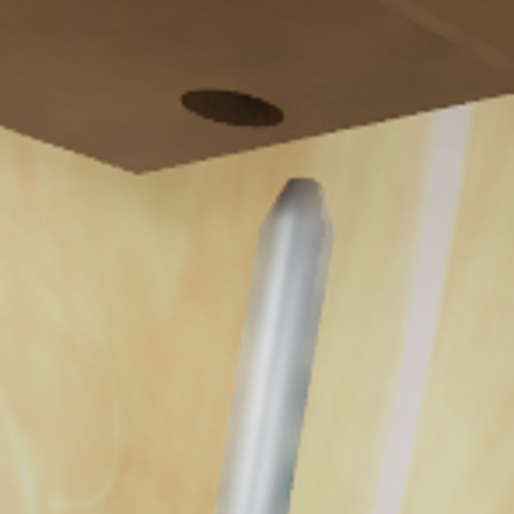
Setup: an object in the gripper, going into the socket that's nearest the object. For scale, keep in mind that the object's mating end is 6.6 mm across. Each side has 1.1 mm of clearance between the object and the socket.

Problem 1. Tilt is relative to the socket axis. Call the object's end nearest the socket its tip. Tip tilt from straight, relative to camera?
5° away from the camera.
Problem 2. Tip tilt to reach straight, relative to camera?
5° toward the camera.
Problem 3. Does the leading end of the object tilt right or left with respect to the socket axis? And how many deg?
Right, 1 degree
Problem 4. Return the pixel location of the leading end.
(305, 183)
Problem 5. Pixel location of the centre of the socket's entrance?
(232, 109)
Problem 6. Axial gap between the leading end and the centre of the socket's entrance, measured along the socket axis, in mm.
4.8 mm
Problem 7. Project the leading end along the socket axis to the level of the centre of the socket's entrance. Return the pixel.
(315, 122)
